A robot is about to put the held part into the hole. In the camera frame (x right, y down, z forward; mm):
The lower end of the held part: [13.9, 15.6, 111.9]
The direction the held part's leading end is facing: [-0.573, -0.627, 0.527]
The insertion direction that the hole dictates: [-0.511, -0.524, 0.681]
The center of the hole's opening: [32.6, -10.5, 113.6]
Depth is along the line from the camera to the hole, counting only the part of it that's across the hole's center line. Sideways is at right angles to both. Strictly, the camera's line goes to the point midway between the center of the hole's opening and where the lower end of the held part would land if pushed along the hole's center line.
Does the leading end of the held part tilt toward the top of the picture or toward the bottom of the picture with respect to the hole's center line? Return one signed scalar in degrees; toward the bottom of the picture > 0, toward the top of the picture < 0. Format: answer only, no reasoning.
-3.3
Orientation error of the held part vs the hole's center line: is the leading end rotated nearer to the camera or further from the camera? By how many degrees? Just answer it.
Nearer, 10.8°
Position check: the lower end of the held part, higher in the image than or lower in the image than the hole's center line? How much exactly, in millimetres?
Lower, 31.6 mm
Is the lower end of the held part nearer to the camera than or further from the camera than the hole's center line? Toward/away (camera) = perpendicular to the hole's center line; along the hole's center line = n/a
Nearer
